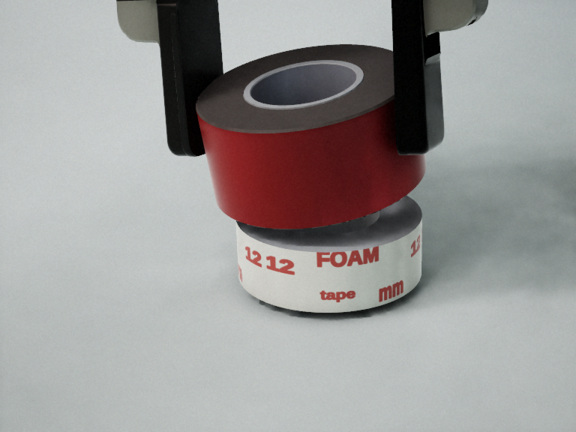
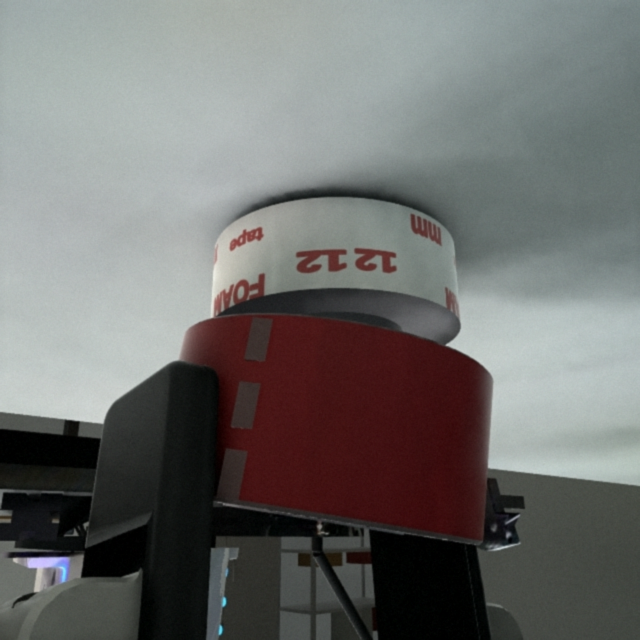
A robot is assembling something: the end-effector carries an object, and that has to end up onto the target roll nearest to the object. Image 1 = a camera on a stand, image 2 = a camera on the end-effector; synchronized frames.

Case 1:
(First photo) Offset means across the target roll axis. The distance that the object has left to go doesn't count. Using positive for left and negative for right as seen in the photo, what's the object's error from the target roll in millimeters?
+2 mm
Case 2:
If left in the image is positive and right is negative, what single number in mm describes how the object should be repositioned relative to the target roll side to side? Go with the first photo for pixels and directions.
-2 mm
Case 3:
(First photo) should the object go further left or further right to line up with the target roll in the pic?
further right
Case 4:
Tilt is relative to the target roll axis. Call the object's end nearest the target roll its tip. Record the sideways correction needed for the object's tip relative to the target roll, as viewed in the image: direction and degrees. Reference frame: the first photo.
Left, 8°
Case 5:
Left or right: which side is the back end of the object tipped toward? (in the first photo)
Left
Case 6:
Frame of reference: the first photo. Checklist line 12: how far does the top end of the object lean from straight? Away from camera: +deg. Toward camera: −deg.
-4°
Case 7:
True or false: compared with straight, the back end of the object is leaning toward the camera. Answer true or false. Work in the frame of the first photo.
true
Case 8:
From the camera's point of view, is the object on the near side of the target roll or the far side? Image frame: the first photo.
The far side.
